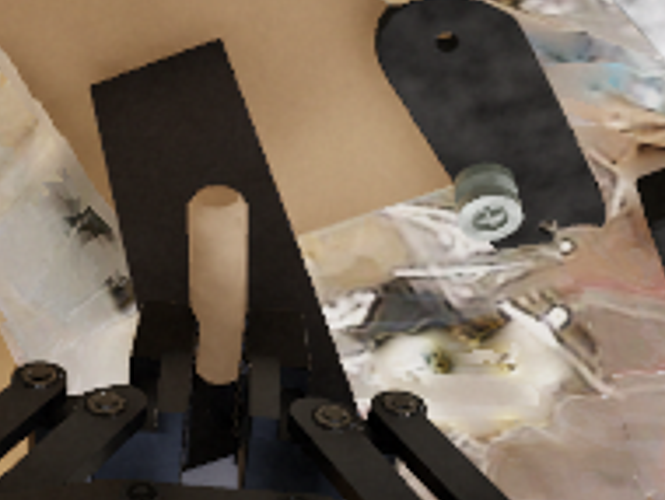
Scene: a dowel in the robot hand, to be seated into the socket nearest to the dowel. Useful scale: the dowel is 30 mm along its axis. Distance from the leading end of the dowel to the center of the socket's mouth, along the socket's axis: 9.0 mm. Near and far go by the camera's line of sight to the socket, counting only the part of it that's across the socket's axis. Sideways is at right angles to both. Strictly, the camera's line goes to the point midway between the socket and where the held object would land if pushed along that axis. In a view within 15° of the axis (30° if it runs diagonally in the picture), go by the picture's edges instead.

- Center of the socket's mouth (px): (235, 406)
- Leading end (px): (220, 371)
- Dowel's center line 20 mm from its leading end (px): (217, 259)
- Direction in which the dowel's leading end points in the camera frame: [-0.02, 0.80, 0.60]
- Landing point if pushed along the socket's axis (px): (235, 403)
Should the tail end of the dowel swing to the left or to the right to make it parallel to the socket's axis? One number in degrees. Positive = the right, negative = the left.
-19
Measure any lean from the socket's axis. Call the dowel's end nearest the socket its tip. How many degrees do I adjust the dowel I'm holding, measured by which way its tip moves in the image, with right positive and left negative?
19°
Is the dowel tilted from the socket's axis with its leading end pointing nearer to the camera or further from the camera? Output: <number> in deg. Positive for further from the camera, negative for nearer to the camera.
-10
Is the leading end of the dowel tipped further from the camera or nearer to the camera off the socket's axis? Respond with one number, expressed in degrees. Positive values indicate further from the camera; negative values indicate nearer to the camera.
-10
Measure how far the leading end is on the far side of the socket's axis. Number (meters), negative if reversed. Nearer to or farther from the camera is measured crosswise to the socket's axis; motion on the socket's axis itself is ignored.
0.0005
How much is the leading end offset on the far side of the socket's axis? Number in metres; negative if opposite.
0.0005
